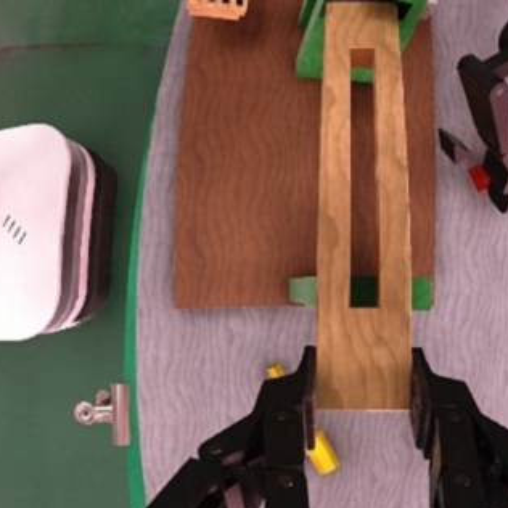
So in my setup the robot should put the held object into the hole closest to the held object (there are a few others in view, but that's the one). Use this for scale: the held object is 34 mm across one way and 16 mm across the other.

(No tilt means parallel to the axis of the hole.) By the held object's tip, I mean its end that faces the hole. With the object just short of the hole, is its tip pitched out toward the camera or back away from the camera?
Back away from the camera
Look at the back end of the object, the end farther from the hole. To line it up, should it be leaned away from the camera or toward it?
Away
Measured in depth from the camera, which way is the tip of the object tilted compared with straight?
Away from the camera
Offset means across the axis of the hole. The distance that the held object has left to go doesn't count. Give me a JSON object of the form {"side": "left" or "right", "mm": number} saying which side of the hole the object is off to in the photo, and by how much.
{"side": "left", "mm": 6.4}
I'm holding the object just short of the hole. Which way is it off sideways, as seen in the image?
Left.
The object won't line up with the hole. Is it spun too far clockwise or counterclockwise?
It's spun 12° too far counterclockwise.
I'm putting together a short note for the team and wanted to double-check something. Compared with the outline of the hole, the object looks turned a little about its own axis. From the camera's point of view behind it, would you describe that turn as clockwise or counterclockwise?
Counterclockwise
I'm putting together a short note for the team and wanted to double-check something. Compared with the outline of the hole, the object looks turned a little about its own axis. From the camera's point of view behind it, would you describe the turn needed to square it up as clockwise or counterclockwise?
Clockwise
